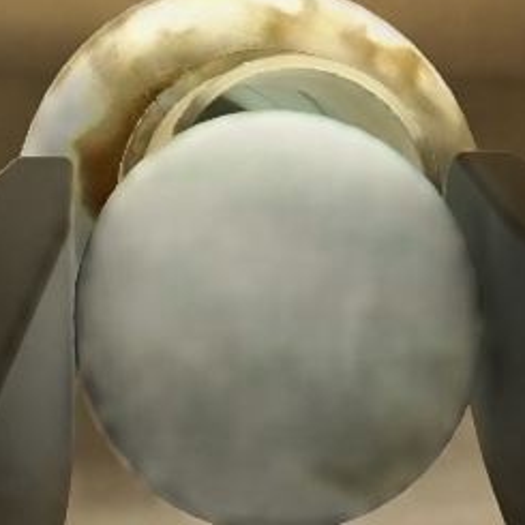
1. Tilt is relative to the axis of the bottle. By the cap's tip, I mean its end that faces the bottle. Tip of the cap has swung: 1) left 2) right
2

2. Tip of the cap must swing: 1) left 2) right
1

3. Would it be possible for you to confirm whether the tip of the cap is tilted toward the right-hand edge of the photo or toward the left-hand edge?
It is tilted toward the right-hand edge.

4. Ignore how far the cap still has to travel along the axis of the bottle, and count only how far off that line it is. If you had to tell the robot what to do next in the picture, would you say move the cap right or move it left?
I'd say move it right.

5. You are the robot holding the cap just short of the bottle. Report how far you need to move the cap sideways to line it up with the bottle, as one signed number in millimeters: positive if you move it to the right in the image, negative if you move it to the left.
+3.6 mm

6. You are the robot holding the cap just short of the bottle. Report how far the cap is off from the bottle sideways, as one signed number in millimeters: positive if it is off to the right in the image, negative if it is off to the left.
-3.6 mm

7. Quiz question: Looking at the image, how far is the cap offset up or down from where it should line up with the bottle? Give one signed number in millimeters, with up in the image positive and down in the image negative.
-8.9 mm

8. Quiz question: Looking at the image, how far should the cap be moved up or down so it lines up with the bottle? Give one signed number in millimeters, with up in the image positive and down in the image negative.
+8.9 mm

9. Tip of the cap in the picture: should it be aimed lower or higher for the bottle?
higher

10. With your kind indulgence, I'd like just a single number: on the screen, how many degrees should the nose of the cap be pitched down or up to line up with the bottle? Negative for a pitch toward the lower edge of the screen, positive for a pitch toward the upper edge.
+5°
